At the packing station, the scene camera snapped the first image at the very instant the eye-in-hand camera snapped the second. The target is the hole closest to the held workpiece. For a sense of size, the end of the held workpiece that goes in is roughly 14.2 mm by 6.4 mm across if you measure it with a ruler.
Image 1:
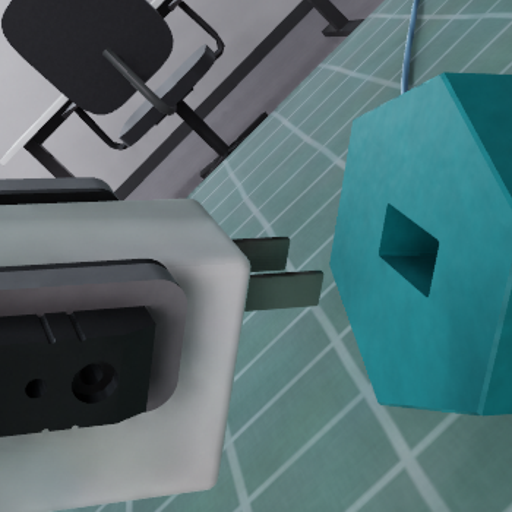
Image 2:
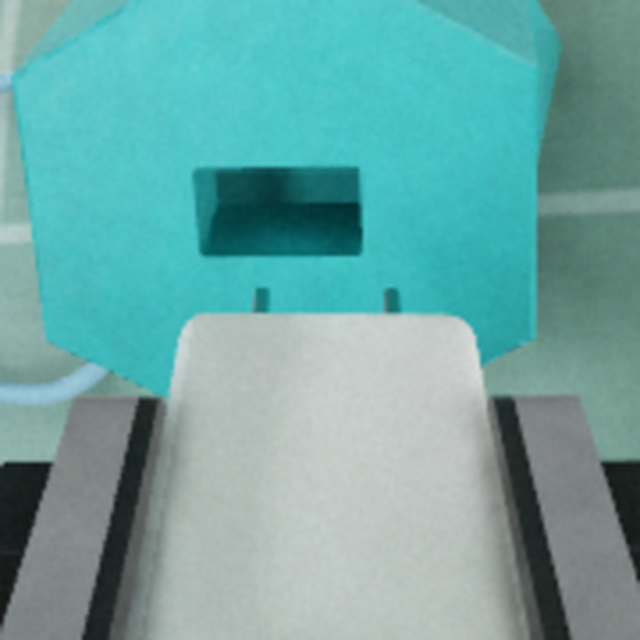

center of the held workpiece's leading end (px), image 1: [303, 270]
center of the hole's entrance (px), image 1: [407, 248]
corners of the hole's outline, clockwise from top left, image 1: [387, 202], [439, 241], [428, 299], [378, 255]
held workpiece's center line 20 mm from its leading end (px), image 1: [195, 276]
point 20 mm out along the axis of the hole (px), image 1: [307, 250]
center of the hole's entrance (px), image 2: [278, 212]
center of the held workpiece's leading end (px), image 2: [326, 314]
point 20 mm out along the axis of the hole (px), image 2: [258, 292]
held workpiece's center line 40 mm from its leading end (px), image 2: [326, 569]
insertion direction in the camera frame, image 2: [0.09, -0.39, 0.92]
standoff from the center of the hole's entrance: 23.9 mm
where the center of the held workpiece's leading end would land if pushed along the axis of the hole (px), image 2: [340, 215]
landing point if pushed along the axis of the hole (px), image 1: [426, 267]
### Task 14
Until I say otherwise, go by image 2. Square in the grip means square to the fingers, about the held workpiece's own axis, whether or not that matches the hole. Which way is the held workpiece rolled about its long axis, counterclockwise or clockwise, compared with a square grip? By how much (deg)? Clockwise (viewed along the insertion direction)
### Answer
clockwise, 1°
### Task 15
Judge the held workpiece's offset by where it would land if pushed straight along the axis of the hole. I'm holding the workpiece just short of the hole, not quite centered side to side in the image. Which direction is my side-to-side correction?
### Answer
Leftward.
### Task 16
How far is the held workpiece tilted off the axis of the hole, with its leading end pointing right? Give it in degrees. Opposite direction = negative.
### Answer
-4
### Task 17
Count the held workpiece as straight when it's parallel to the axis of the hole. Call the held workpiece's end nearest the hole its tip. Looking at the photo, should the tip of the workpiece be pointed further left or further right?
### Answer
It should be pointed further right.
